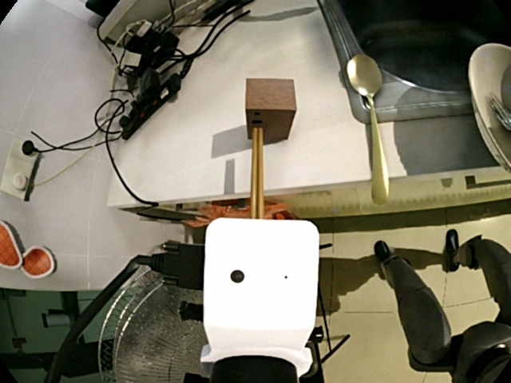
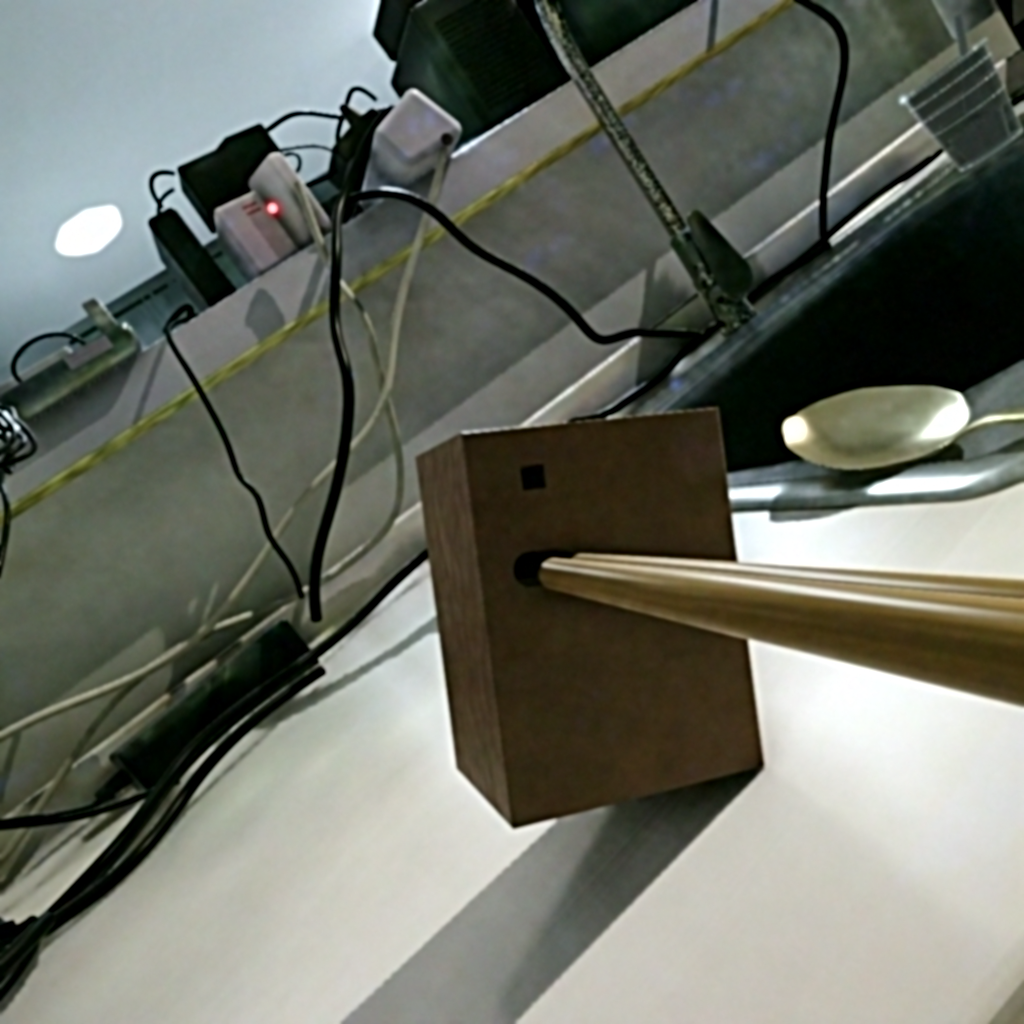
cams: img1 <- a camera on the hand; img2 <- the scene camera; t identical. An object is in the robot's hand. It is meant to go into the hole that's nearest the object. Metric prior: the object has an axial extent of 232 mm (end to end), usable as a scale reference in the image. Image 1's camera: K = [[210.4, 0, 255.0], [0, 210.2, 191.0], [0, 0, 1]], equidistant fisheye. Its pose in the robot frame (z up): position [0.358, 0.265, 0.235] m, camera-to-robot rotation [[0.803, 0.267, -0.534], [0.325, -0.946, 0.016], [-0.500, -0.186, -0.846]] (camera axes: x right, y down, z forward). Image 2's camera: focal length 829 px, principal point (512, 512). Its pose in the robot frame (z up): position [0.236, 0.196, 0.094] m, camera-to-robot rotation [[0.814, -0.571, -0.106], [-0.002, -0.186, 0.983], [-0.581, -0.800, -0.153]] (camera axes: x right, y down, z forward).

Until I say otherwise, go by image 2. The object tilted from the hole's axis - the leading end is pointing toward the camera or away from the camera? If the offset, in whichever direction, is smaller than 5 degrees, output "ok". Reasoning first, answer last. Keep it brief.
Leading end at (566, 571)
50 mm back along its center line: (724, 594)
If it were straight, that would be at (726, 584)
The difference has a component of 1.2 px toward the camera
At about 7.69 px/mm, that's 1.2 / 7.69 = 0.2 mm
Its rear end leans asin(0.2 / 50) = 0° that way
Final answer: ok

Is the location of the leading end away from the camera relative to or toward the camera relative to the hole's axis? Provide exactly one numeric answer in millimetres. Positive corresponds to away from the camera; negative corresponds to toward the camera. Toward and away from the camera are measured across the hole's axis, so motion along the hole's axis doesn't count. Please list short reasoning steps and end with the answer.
Image 2: leading end at (566, 571), hole at (544, 567)
Image 1: leading end at (257, 128), hole at (257, 121)
Let g be the gap along the axis, d the offset away from image 2's camera, and s the offset downward in image 2
s ≈ 0.4 mm
In image 2 it looks 3.7 mm out along the axis: 0.34 g + 0.94 d = 3.7
In image 1 it looks 7.6 mm out along the axis: 0.86 g + 0.11 d + 0.51 s = 7.6
Solving: g = 8.5 mm, d = 0.9 mm
Final answer: +0.9

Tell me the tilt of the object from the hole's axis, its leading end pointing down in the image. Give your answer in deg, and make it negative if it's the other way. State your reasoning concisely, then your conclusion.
Leading end at (566, 571)
50 mm back along its center line: (724, 594)
If it were straight, that would be at (726, 584)
The difference has a component of 10.4 px down in the image
At about 8.81 px/mm, that's 10.4 / 8.81 = 1.2 mm
Its rear end leans asin(1.2 / 50) = 1° that way, so its leading end points up in the image
Final answer: -1
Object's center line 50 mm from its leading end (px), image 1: (257, 172)
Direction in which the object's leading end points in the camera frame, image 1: [0.01, -0.98, 0.19]
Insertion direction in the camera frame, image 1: [0.00, -0.98, 0.21]
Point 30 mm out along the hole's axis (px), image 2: (614, 572)
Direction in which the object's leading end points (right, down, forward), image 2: [-0.30, 0.02, 0.95]
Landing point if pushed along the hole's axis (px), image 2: (548, 569)
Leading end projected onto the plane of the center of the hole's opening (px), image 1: (257, 122)
